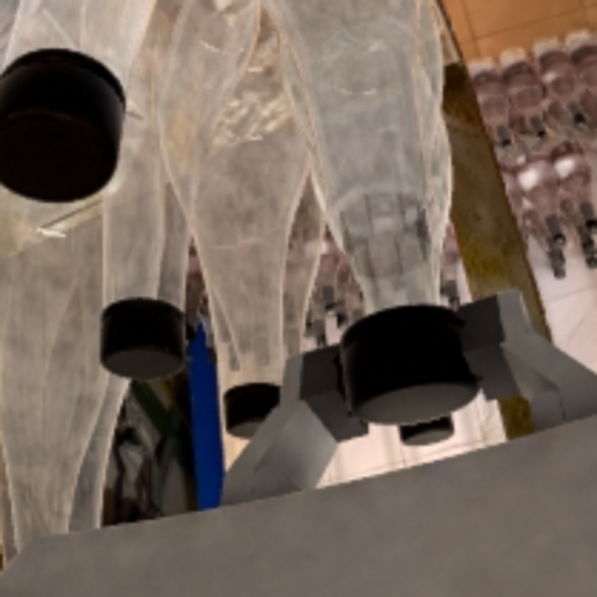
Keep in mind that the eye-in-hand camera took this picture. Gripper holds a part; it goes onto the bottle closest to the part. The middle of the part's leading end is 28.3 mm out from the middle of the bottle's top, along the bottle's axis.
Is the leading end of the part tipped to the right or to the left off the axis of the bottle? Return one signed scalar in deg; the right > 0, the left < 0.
0
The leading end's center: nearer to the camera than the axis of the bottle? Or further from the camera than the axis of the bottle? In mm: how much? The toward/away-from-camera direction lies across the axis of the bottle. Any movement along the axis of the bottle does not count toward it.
nearer, 12 mm
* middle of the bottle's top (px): (388, 257)
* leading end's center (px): (403, 334)
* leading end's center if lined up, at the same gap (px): (406, 353)
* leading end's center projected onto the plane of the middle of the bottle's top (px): (384, 233)
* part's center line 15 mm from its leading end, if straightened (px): (414, 394)
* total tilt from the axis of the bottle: 0°
